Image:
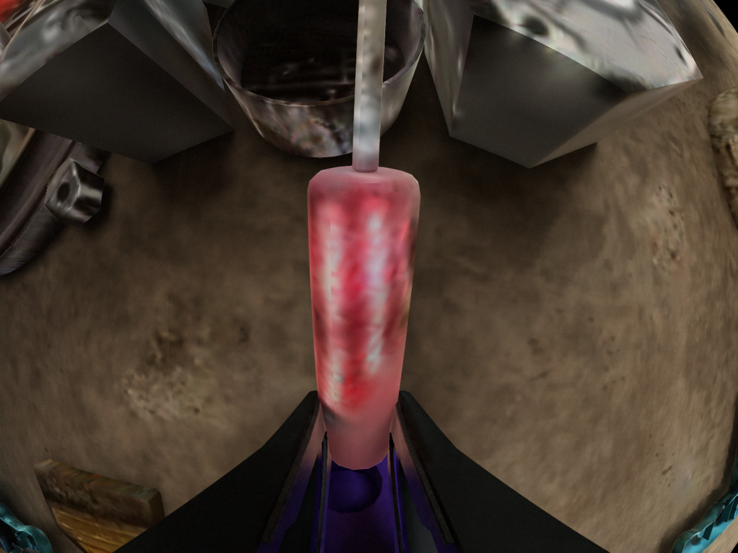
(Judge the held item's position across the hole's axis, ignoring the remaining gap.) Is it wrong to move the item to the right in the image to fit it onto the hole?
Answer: Yes
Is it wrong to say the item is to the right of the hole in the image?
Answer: No
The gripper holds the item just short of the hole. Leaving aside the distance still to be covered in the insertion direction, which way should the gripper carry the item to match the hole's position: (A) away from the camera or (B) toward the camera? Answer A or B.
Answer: B
